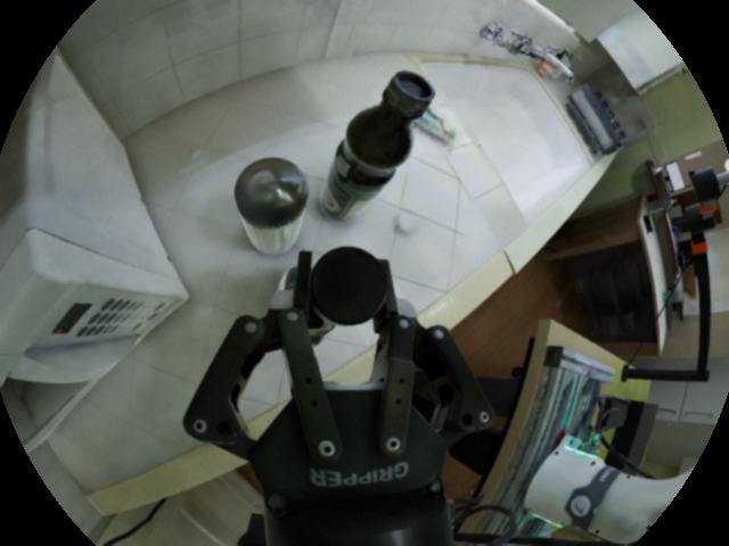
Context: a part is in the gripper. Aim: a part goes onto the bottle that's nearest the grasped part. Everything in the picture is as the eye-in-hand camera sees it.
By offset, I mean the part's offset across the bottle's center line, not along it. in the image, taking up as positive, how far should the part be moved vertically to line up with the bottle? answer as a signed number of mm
-9.0 mm
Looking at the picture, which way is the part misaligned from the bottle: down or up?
Up
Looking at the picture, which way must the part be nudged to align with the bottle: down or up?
Down
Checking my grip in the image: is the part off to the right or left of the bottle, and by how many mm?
Right, 12.8 mm
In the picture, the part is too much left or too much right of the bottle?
Too much right
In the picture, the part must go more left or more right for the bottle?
More left
